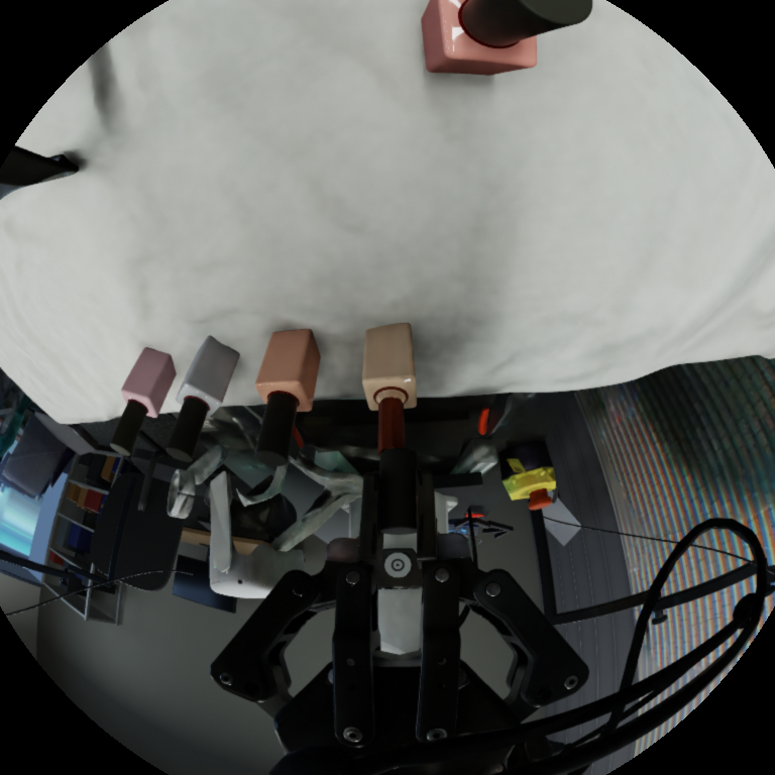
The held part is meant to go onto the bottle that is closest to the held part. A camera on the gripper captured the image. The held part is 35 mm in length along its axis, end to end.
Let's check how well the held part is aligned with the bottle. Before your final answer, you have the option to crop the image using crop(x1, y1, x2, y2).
crop(320, 430, 470, 580)
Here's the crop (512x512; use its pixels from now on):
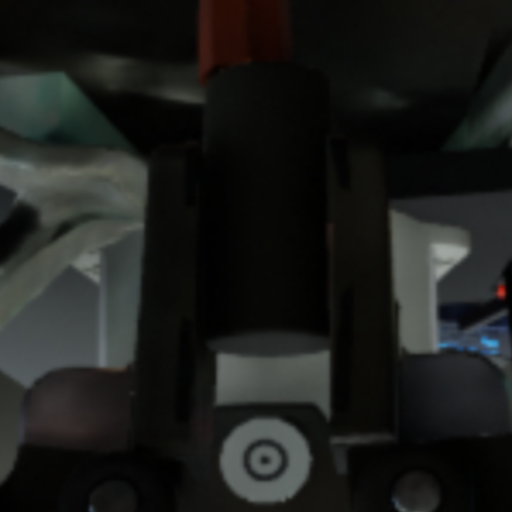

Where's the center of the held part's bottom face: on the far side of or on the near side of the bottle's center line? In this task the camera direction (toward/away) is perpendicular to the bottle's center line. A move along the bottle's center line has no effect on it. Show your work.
Leading end at (268, 87), bottle at (245, 81)
Gap along the axis ≈ 2.5 mm
Pushed straight on, it lands at (268, 70)
Its miss has a component of 10.4 px to the near side
Scale that way ≈ 3.24 px/mm
Offset = 10.4 / 3.24 = 3.2 mm
So: near side

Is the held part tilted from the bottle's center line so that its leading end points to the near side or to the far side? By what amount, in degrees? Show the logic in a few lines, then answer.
If it were straight, the held part would be seen about 65° from end-on
It's seen about 65° from end-on
Its back end leans 65 - 65 = 0°
So: 0°

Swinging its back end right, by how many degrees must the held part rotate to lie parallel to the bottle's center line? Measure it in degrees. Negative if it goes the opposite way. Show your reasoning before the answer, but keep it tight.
Leading end at (268, 87)
30 mm back along its center line: (271, 309)
If it were straight, that would be at (275, 308)
The difference has a component of 3.9 px left
At about 8.35 px/mm, that's 3.9 / 8.35 = 0.5 mm
Its back end leans asin(0.5 / 30) = 1° that way, so its leading end points right
So: 1

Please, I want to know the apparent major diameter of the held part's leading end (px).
128 px

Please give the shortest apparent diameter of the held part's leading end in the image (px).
53 px

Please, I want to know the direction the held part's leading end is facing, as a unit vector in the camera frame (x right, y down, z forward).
[0.01, -0.79, 0.61]

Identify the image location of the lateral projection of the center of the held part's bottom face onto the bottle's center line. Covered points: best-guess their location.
(245, 98)
